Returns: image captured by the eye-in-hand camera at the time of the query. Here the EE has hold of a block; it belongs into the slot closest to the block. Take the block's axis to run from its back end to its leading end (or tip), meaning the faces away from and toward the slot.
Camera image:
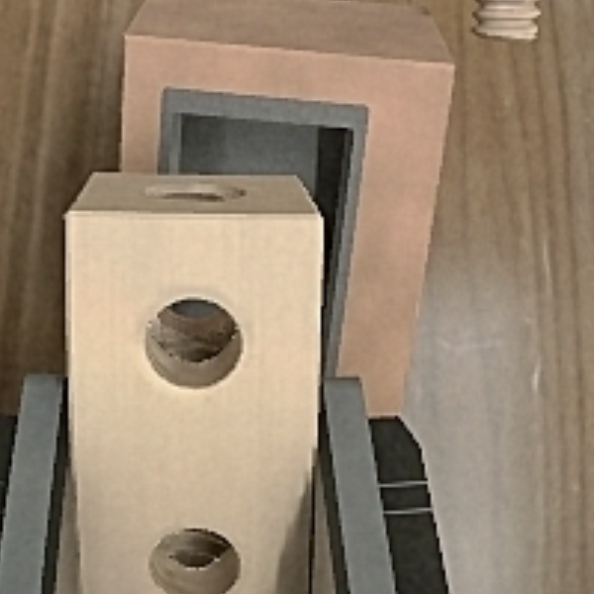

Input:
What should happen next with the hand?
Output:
Tilt the block's back end 4 degrees left and 14 degrees away from the camera, pivoting on its leading end. Roll it 3 degrees clockwise, as seen from its back end. Move the block 7.0 mm right and 2.6 mm away from the camera. Then guide it straight in.
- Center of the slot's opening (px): (249, 283)
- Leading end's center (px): (193, 378)
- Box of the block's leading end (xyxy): [90, 171, 299, 556]
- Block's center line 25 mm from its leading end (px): (193, 445)
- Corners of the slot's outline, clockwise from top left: (173, 112), (354, 128), (317, 428), (158, 414)
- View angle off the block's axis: 20 degrees
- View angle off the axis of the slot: 29 degrees
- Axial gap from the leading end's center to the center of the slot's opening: 36.5 mm
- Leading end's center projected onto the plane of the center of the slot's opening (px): (212, 265)
